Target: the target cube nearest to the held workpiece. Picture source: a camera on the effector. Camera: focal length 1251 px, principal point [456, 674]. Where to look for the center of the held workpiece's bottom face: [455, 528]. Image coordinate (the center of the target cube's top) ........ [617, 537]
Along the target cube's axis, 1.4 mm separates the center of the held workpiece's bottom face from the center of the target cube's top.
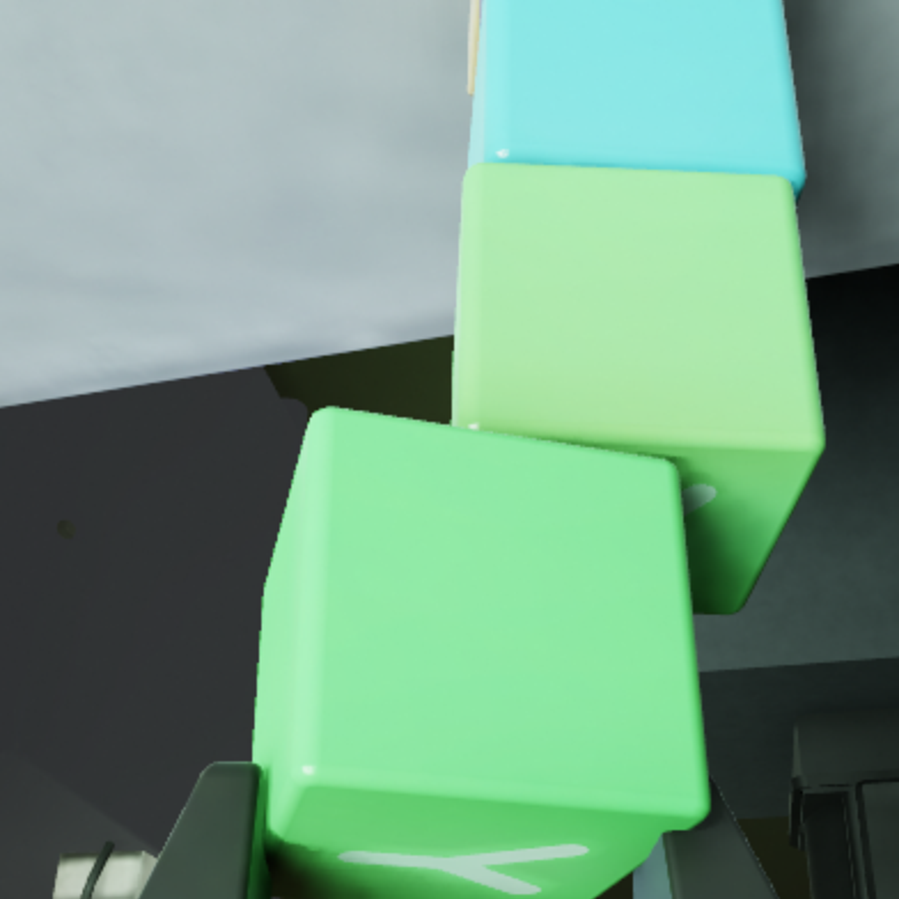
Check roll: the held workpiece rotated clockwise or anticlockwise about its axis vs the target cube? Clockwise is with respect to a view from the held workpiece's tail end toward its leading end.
Clockwise
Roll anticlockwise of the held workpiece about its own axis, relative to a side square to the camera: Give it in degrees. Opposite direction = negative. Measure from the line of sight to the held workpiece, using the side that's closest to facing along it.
-15.2
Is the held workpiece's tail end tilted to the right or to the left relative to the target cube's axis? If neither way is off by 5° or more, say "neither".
neither
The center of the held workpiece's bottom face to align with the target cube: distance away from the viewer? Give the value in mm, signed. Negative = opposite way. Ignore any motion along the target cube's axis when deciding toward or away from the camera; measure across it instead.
4.2
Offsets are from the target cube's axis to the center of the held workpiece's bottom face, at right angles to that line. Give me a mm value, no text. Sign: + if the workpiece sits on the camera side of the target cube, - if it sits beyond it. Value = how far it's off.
4.2
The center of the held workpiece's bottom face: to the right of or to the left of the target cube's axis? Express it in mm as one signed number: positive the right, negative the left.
-13.9
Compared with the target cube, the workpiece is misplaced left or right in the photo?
Left
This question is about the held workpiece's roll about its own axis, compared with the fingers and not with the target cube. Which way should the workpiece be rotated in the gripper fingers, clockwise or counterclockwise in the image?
Counterclockwise
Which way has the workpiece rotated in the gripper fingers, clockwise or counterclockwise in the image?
Clockwise
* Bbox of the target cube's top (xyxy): [445, 430, 834, 620]
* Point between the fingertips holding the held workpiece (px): [437, 789]
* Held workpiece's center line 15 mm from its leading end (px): [456, 688]
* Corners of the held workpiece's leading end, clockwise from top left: [312, 396], [685, 456], [560, 624], [262, 588]
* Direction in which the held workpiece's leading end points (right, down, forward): [-0.01, -0.90, 0.43]
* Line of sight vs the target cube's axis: 58.4°
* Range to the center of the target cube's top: 11.1 cm
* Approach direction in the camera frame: [0.02, -0.90, 0.43]
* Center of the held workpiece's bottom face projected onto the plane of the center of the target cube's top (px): [455, 513]
